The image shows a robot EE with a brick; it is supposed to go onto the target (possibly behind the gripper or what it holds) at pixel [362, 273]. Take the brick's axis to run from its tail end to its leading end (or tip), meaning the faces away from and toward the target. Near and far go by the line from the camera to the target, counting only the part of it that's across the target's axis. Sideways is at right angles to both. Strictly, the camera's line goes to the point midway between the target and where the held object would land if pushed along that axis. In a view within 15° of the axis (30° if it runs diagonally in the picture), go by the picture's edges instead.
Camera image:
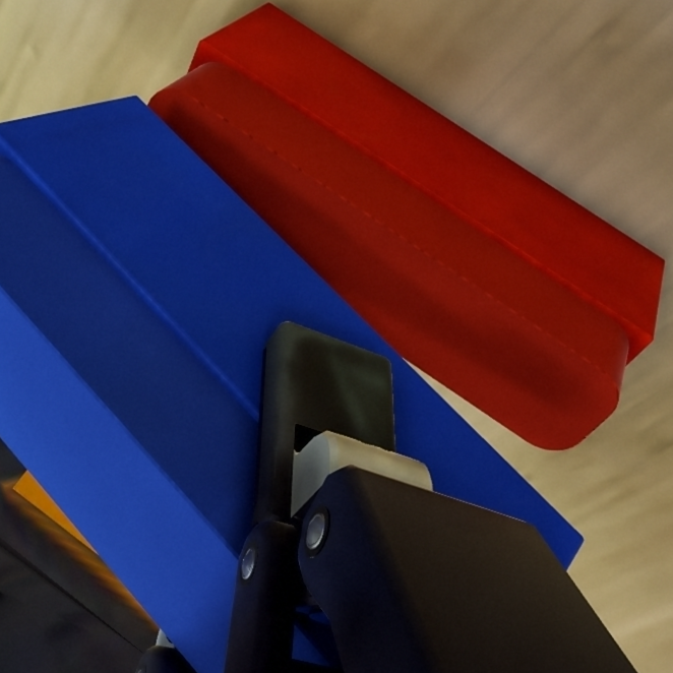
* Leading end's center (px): (305, 345)
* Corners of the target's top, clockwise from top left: (157, 72), (638, 393), (557, 465), (122, 170)
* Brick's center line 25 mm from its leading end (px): (230, 394)
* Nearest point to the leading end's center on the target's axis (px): (322, 330)
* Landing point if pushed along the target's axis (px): (346, 288)
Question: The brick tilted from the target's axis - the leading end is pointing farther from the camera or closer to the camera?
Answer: Farther
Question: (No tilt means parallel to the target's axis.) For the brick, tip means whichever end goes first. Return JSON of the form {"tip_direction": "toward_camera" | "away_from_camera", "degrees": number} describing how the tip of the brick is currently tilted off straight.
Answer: {"tip_direction": "away_from_camera", "degrees": 2}
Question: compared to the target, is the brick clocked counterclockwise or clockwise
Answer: clockwise
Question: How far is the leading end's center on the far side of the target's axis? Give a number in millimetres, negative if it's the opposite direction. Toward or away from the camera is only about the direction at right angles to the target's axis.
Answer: 6
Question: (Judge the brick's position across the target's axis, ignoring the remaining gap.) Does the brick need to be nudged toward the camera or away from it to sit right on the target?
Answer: Toward it
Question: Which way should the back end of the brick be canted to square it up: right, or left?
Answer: It should be canted right.
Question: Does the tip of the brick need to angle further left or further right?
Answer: Further left
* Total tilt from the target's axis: 14 deg
